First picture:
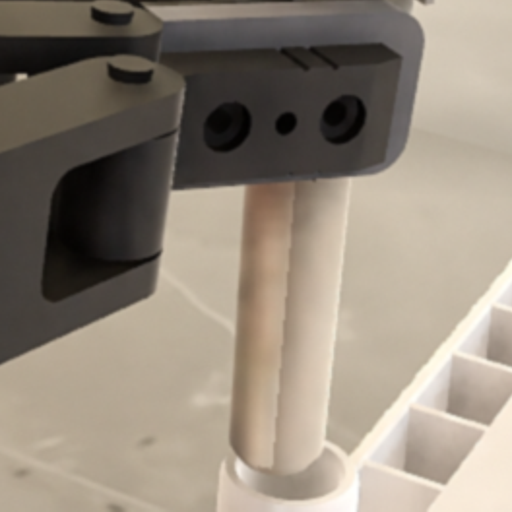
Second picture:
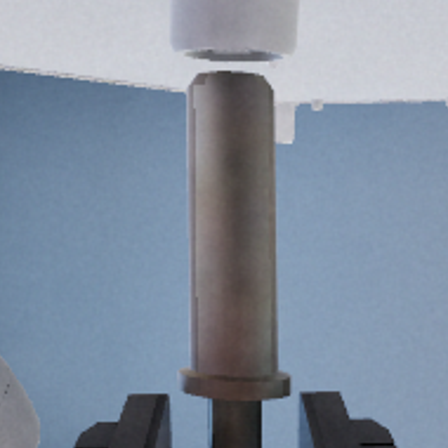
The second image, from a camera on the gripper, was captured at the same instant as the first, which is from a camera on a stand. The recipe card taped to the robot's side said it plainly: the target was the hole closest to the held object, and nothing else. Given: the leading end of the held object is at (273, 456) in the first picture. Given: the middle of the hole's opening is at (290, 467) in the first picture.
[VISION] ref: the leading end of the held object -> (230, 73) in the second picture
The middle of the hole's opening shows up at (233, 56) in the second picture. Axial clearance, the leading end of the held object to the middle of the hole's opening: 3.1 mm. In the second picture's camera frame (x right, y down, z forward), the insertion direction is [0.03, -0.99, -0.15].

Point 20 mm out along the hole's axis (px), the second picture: (229, 182)
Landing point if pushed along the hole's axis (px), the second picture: (230, 53)
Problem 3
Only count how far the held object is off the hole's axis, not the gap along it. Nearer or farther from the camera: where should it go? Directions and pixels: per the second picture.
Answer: farther
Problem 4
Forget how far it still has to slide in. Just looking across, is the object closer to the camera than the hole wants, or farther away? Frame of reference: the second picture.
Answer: closer
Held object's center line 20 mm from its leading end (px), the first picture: (283, 335)
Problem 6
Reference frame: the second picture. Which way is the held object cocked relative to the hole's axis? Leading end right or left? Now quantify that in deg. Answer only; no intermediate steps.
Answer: 0°
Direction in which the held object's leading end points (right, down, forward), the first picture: [-0.06, 0.90, 0.42]
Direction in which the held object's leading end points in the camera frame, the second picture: [0.02, -0.99, -0.15]
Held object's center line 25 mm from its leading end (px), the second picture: (227, 233)
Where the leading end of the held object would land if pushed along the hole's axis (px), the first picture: (271, 473)
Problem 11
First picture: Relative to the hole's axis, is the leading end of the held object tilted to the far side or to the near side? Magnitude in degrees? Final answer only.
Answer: 1° to the near side
